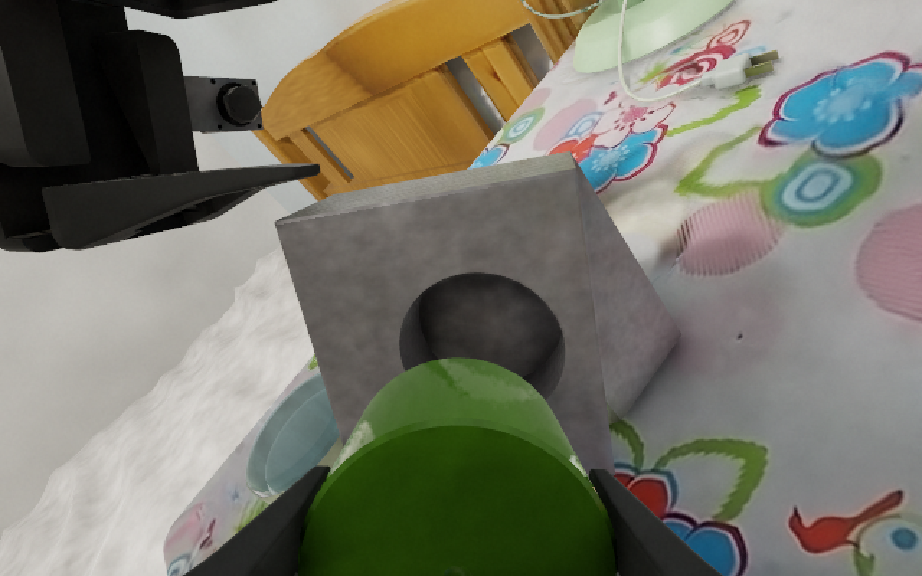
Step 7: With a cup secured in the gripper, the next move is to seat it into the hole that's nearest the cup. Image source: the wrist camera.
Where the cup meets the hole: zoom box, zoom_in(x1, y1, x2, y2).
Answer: zoom_in(270, 106, 740, 576)
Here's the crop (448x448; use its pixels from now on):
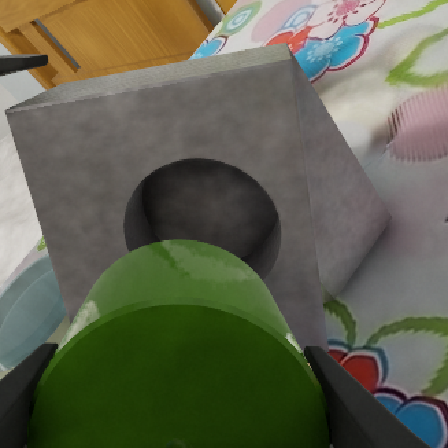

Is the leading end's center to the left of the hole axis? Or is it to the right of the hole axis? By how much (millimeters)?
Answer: 2.0 mm right

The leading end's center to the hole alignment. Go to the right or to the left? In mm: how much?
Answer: 2.0 mm left

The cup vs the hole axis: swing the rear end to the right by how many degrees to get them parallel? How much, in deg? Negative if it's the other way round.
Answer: -5

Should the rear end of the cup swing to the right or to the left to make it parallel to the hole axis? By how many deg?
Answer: 5° left

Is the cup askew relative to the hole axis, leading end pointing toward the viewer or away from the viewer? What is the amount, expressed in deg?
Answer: 17° away

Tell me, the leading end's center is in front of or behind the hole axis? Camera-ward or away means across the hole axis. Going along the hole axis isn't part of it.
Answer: behind

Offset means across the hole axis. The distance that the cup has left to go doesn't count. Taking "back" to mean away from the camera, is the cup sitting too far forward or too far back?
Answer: too far back

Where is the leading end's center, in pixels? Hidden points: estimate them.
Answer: (179, 341)

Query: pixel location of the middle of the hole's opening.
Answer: (200, 234)

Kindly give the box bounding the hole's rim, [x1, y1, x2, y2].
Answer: [123, 158, 281, 302]

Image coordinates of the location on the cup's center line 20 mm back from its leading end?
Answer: (179, 379)

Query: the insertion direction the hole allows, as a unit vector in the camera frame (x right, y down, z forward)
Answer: [0.16, -0.34, 0.93]

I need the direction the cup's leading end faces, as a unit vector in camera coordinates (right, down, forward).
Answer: [0.00, -0.07, 1.00]

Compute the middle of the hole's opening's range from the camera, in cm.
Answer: 17.0 cm

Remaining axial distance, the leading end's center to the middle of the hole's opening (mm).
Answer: 45.7 mm

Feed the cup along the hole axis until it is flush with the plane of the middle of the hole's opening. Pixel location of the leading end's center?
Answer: (201, 254)

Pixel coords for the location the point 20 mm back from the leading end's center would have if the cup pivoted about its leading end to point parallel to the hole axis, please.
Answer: (164, 400)
